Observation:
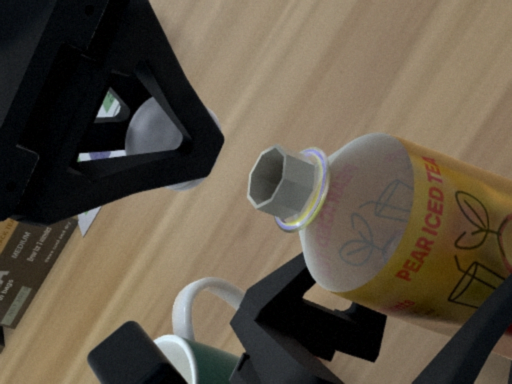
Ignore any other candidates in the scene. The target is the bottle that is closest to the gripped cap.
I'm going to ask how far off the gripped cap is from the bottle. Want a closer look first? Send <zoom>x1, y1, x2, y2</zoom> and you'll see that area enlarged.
<zoom>100, 40, 320, 260</zoom>
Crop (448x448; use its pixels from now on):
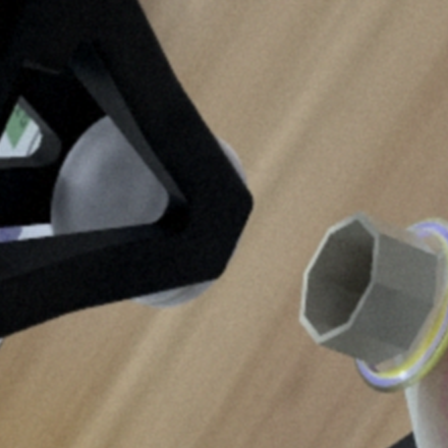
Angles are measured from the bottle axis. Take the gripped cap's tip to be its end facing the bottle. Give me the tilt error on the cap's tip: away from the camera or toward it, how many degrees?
Away from the camera, 18.1°
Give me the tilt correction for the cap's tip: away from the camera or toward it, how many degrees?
Toward the camera, 18.1°
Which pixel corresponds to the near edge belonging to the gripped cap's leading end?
[239, 244]
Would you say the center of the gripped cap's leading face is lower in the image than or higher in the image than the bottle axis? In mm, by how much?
0.7 mm lower
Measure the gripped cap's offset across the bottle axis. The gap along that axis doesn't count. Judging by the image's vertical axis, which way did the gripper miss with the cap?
Down
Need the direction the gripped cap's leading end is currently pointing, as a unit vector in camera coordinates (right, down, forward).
[0.62, 0.25, 0.74]
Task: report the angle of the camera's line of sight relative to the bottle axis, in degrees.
60.1
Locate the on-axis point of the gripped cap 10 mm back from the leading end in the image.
[136, 202]
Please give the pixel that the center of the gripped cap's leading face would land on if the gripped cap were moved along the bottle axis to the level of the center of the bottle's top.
[337, 281]
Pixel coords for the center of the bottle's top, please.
[338, 277]
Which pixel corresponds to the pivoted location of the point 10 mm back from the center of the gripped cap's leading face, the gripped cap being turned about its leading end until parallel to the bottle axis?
[126, 199]
